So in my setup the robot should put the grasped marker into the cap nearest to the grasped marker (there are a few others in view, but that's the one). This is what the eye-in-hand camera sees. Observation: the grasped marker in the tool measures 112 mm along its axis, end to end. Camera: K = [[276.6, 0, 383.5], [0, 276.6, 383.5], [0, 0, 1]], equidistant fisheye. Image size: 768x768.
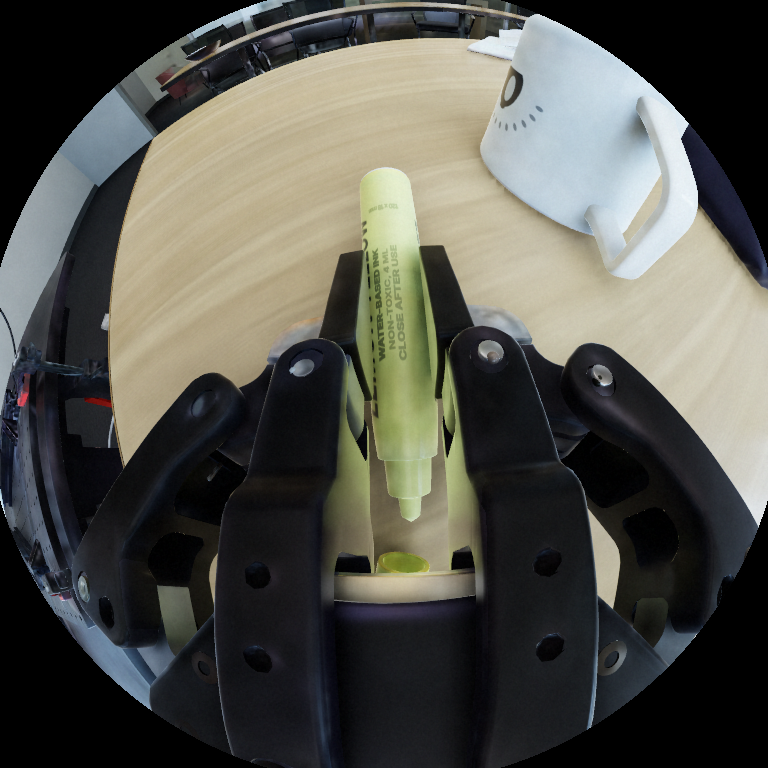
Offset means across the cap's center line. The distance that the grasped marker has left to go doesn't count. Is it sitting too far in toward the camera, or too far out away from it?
Too far in toward the camera
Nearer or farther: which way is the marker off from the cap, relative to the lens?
Nearer
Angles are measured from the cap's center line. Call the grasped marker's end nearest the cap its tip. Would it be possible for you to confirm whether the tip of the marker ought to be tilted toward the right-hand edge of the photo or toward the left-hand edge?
It ought to be tilted toward the left-hand edge.
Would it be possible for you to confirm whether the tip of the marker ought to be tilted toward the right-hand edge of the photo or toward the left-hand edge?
It ought to be tilted toward the left-hand edge.
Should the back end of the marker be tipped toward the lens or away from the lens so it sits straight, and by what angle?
Away from the lens, 4°
